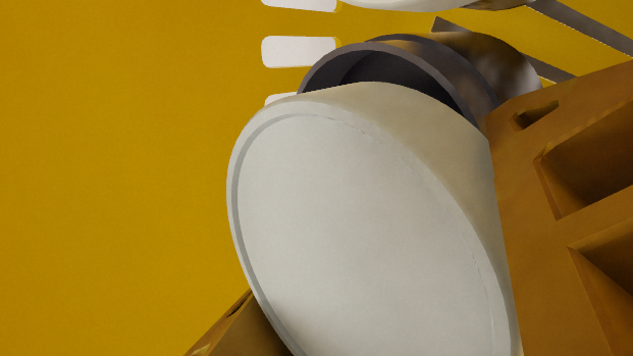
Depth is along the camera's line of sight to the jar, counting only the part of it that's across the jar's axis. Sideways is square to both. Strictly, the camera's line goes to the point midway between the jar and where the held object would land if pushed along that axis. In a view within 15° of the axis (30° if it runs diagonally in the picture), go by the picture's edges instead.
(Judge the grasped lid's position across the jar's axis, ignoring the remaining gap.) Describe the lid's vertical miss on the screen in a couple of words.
Too far down
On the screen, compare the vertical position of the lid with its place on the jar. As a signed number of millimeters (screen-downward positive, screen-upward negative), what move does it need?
-11.3 mm
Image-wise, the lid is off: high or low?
Low
